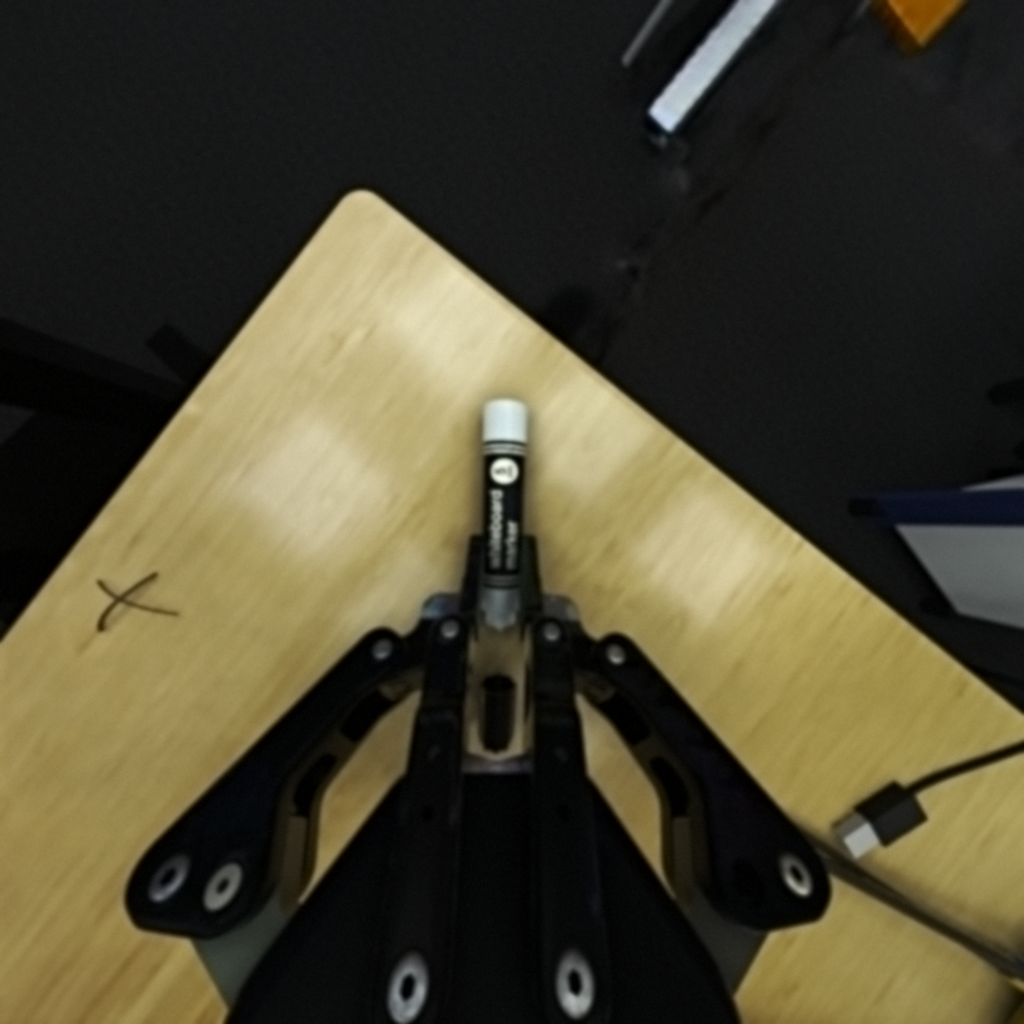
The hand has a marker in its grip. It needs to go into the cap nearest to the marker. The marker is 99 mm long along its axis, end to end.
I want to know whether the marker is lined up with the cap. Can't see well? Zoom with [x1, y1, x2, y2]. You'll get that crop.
[390, 500, 610, 720]
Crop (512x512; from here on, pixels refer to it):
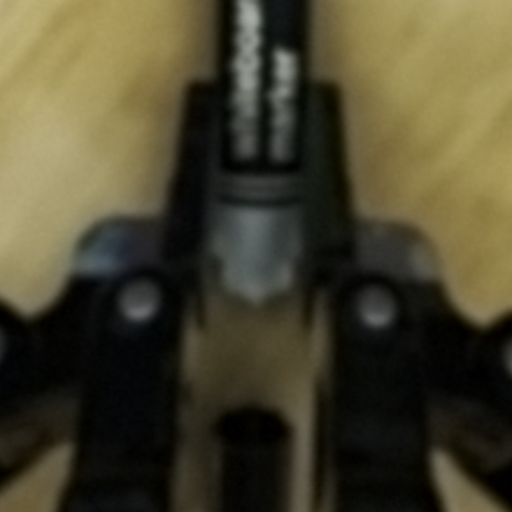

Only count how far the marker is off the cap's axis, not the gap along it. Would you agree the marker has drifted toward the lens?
No

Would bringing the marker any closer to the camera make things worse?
No
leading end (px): (255, 303)
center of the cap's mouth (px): (251, 427)
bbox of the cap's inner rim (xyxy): [216, 407, 286, 449]
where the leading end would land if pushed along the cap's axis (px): (251, 422)
